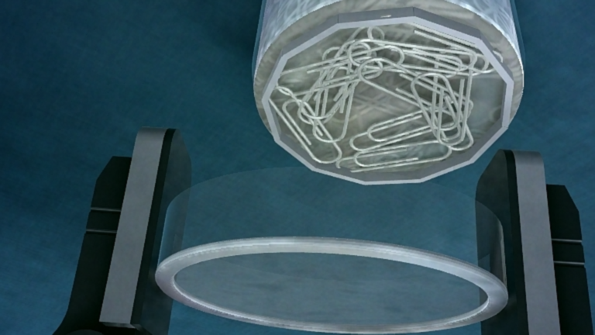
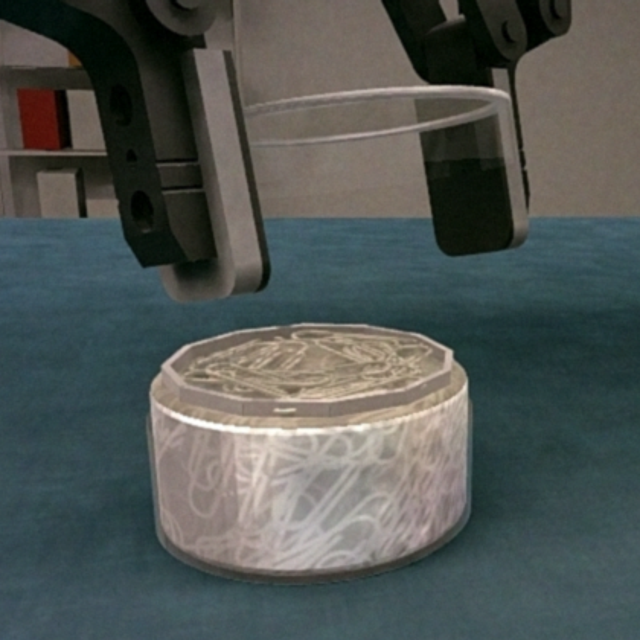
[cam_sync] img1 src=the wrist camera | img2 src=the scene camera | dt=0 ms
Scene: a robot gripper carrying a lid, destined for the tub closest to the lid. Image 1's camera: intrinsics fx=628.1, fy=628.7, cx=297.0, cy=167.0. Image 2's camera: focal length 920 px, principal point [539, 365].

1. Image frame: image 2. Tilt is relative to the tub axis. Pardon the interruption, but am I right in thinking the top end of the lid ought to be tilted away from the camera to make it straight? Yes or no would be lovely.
No

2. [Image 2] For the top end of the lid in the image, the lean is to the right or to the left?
left

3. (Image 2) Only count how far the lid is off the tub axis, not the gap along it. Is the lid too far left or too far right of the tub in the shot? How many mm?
Right, 9 mm

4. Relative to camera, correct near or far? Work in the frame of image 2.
Near

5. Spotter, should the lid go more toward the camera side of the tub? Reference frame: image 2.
Yes
